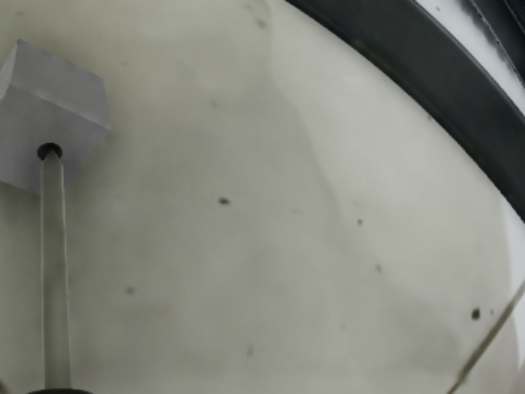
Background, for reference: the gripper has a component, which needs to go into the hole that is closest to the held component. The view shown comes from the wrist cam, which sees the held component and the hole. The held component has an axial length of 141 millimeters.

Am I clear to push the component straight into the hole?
No. Swing the component's tail end 4° toward the viewer, pivoting on its leading end. Shift the component 1.9 mm away from the viewer. Then slide it straight in.
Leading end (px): [51, 151]
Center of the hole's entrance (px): [49, 152]
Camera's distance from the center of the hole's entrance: 11.5 cm
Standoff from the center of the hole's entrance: 1.8 mm
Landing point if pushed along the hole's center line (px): [51, 146]
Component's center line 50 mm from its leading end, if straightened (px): [49, 331]
